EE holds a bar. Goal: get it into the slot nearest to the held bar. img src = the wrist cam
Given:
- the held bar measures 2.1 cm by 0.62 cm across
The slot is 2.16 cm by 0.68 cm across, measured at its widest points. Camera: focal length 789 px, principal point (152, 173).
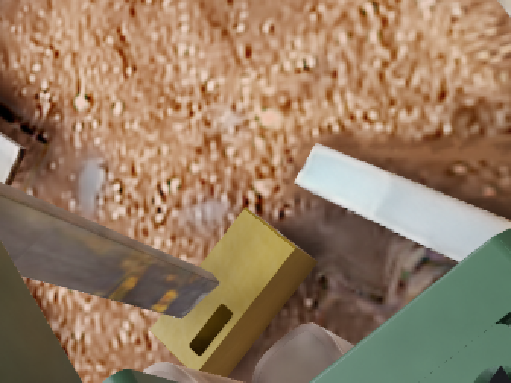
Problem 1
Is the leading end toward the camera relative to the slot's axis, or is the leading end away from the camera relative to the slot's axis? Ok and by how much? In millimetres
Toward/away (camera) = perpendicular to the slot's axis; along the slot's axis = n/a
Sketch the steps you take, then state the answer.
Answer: Leading end at (195, 295), slot at (210, 329)
Gap along the axis ≈ 11.0 mm
Pushed straight in, it lands at (207, 299)
Its miss has a component of 12.9 px away from the camera
Scale that way ≈ 2.35 px/mm
Offset = 12.9 / 2.35 = 5.5 mm
Final answer: away, 5.5 mm

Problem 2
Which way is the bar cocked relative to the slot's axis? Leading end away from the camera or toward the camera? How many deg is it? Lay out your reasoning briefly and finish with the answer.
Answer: Leading end at (195, 295)
50 mm back along its center line: (137, 275)
If it were straight, that would be at (134, 271)
The difference has a component of 4.0 px toward the camera
At about 2.64 px/mm, that's 4.0 / 2.64 = 1.5 mm
Its back end leans asin(1.5 / 50) = 2° that way, so its leading end points away from the camera
Final answer: away, 2°

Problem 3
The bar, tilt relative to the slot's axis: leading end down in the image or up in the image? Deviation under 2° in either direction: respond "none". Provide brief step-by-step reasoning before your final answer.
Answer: Leading end at (195, 295)
50 mm back along its center line: (137, 275)
If it were straight, that would be at (134, 271)
The difference has a component of 2.6 px down in the image
At about 3.07 px/mm, that's 2.6 / 3.07 = 0.8 mm
Its back end leans asin(0.8 / 50) = 1° that way, so its leading end points up in the image
Final answer: none

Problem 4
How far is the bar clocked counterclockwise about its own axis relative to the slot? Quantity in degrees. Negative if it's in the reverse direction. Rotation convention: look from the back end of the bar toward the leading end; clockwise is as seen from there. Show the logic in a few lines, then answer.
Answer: Across its leading end, its midline runs from (176, 313) to (215, 277)
Matched to the slot, that would run from (179, 317) to (212, 274)
So it's rolled about 10° clockwise
Final answer: -10

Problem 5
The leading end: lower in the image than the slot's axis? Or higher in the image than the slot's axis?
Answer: higher

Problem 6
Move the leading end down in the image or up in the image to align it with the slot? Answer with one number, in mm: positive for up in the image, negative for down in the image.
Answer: -10.5

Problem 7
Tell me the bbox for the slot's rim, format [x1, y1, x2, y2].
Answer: [187, 302, 234, 357]

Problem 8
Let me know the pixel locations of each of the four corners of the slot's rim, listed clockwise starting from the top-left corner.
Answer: (221, 302), (234, 313), (199, 357), (187, 345)

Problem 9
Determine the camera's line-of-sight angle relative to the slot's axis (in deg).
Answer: 24°

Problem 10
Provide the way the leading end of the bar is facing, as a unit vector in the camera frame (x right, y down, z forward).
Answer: [0.43, 0.27, 0.86]

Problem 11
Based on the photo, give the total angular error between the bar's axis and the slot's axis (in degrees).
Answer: 2°
